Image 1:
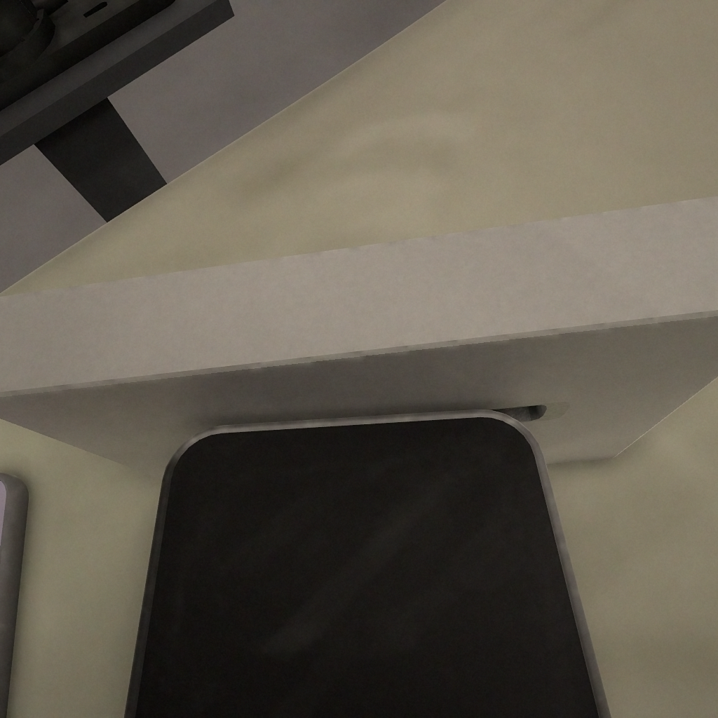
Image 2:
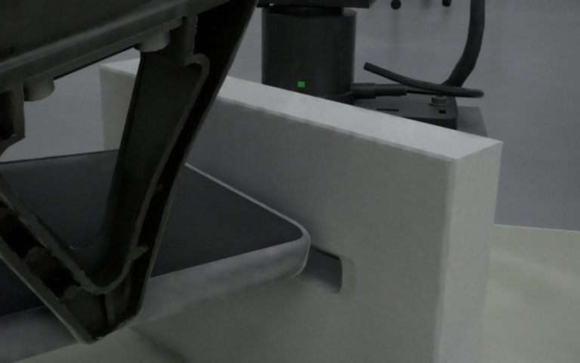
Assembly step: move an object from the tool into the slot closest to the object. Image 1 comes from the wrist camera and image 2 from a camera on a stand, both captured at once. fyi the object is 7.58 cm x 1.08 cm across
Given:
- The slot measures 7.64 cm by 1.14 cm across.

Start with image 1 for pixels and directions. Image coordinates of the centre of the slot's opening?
(376, 428)
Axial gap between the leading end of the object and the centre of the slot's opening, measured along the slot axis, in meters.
0.0016 m
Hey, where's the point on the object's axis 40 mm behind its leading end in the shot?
(361, 635)
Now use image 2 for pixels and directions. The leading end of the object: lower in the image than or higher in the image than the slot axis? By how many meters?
Higher, 0.0112 m
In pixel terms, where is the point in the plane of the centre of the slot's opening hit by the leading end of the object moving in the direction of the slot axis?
(234, 200)
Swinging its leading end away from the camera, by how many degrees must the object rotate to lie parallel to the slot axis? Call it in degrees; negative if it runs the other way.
-4
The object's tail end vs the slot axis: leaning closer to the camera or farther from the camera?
Closer
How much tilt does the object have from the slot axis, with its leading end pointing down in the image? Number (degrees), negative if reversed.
6
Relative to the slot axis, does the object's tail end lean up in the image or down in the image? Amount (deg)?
Up, 6°
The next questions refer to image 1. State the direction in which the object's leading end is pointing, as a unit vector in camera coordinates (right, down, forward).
[-0.05, -0.85, 0.53]
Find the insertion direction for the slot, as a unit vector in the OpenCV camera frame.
[-0.05, -0.91, 0.42]
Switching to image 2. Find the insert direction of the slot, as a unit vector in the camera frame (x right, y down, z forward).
[0.69, -0.23, 0.69]
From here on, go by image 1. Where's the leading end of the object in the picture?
(351, 423)
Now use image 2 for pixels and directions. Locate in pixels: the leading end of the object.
(230, 201)
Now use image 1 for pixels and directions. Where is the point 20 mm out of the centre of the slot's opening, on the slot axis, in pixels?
(382, 517)
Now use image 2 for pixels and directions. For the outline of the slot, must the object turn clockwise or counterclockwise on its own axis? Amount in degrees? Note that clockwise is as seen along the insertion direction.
Counterclockwise, 7°
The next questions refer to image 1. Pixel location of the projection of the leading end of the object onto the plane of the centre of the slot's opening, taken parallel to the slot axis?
(351, 416)
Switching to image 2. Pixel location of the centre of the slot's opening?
(244, 236)
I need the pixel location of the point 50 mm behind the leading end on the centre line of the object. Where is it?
(88, 229)
